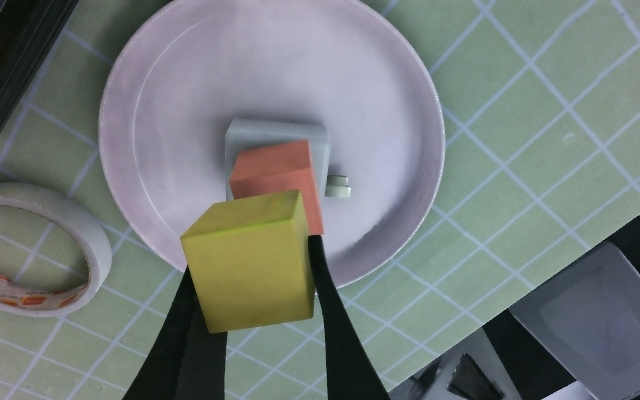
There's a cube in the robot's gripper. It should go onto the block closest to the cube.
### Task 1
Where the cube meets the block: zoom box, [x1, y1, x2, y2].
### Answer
[150, 120, 410, 380]
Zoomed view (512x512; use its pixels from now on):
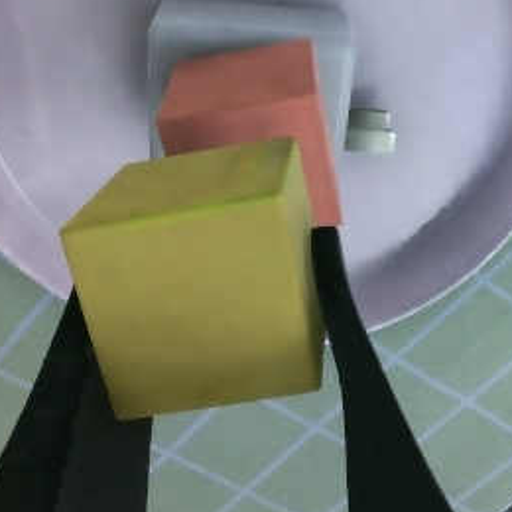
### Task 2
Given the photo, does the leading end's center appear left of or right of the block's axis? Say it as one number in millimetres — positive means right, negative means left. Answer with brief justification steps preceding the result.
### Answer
Leading end at [228, 230], block at [253, 177]
Gap along the axis ≈ 21.6 mm
Pushed straight on, it lands at [235, 175]
Its miss has a component of 17.6 px left
Scale that way ≈ 4.52 px/mm
Offset = 17.6 / 4.52 = 3.9 mm
=> -3.9
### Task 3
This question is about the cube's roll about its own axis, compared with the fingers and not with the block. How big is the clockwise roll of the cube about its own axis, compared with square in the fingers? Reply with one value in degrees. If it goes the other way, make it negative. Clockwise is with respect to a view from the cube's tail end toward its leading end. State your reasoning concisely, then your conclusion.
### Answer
Across its leading end, its midline runs from [145, 244] to [313, 215]
Square in the fingers, that would run from [144, 240] to [314, 219]
So it's rolled about 3° counterclockwise
=> -3
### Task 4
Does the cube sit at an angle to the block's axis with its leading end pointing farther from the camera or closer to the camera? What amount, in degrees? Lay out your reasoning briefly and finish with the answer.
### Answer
Leading end at [228, 230]
30 mm back along its center line: [200, 299]
If it were straight, that would be at [215, 334]
The difference has a component of 30.4 px closer to the camera
At about 4.8 px/mm, that's 30.4 / 4.8 = 6.3 mm
Its tail end leans asin(6.3 / 30) = 12° that way, so its leading end points farther from the camera
=> Farther, 12 degrees
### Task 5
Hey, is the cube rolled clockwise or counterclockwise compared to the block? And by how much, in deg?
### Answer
0 degrees
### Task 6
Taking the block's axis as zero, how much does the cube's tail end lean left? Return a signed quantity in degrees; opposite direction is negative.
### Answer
6
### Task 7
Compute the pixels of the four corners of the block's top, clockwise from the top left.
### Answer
[152, 121], [316, 91], [344, 227], [196, 253]
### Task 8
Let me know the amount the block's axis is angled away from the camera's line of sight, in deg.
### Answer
30 degrees
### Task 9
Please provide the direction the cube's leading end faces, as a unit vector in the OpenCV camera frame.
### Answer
[0.02, -0.28, 0.96]
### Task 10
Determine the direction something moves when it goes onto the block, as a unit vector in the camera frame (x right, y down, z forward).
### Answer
[-0.05, -0.48, 0.87]
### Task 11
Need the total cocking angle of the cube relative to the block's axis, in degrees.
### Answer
13 degrees
